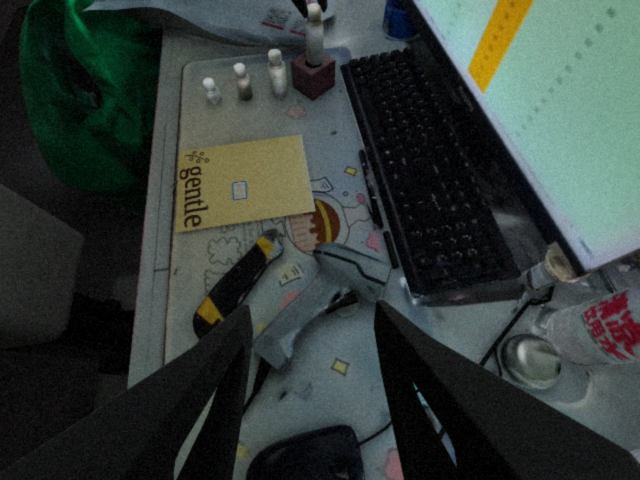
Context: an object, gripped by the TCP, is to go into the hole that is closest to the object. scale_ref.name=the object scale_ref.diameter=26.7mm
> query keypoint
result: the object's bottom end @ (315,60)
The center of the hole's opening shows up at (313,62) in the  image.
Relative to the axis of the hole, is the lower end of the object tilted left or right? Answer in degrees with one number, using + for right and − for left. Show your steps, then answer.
Lower end at (315,60)
50 mm back along its center line: (314,28)
If it were straight, that would be at (314,28)
The difference has a component of 0.1 px right
At about 0.67 px/mm, that's 0.1 / 0.67 = 0.1 mm
Its top leans asin(0.1 / 50) = 0° that way
=> 0
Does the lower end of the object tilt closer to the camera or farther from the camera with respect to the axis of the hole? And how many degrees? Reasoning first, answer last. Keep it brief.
If it were straight, the object would be seen about 56° from end-on
It's seen about 55° from end-on
Its top leans 56 - 55 = 1° closer to the camera, so its lower end points farther from the camera
=> farther, 1 degree
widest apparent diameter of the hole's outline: 17 px
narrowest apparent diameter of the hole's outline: 11 px
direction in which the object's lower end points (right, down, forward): [0.02, 0.41, 0.91]
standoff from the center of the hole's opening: 5.7 mm
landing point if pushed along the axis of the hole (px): (315,64)
